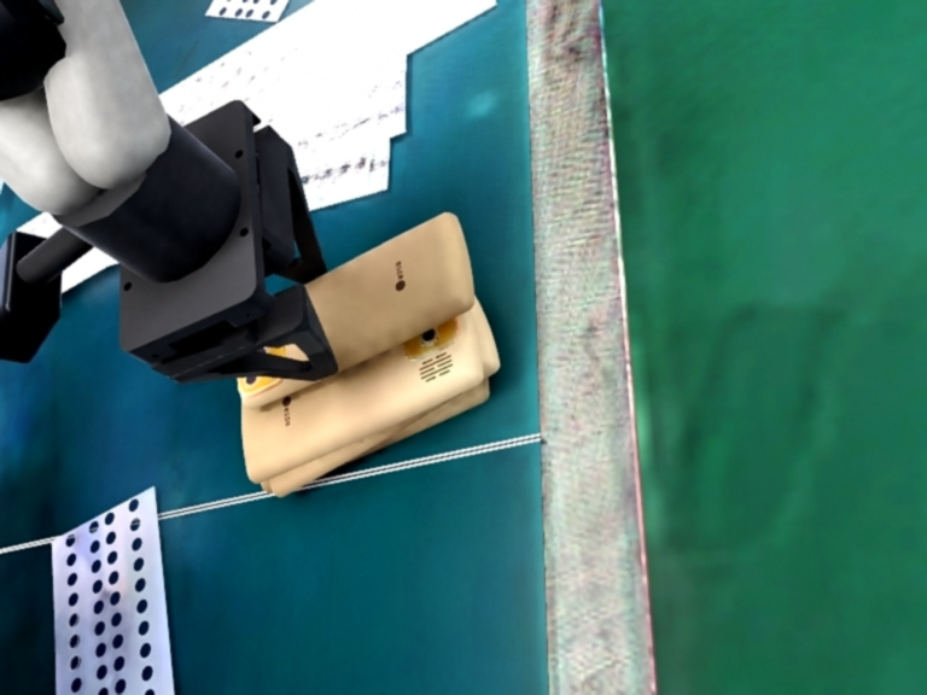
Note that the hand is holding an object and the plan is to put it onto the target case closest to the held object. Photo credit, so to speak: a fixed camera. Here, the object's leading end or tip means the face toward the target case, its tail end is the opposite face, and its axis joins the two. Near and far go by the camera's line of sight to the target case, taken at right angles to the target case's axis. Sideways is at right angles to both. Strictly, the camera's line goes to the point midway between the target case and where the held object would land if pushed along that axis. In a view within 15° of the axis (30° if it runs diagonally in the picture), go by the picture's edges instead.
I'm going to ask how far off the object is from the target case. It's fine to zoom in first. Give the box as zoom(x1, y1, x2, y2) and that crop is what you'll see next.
zoom(160, 100, 630, 570)
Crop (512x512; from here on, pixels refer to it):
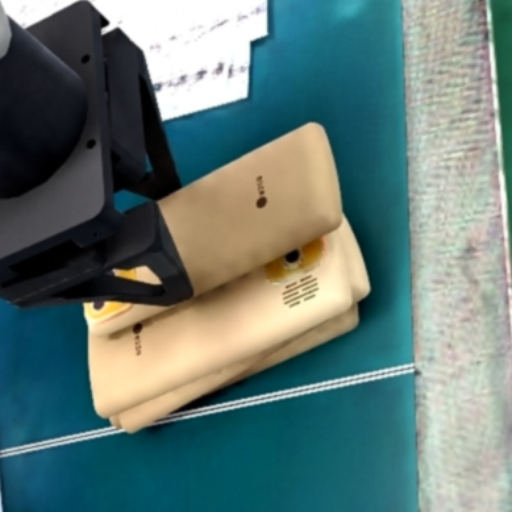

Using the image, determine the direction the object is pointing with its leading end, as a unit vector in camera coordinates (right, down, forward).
[0.51, 0.37, 0.78]

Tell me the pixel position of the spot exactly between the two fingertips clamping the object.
[175, 244]

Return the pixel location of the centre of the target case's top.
[202, 306]

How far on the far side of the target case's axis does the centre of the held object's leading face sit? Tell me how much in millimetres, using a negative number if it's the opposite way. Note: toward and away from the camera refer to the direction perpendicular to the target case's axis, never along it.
15.0

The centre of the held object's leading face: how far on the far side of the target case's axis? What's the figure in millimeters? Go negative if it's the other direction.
15.0

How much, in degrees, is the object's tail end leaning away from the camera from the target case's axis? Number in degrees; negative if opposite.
0.9

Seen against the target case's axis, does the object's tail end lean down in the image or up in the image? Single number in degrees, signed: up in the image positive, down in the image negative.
-1.5

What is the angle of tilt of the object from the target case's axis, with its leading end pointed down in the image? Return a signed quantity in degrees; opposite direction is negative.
-1.5

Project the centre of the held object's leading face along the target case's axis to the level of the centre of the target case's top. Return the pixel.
[216, 242]

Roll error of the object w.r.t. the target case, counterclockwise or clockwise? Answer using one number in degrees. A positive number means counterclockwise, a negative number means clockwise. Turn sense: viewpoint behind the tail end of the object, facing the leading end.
-1.8

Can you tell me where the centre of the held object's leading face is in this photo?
[206, 235]

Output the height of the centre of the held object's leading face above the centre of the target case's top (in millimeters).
8.0 mm
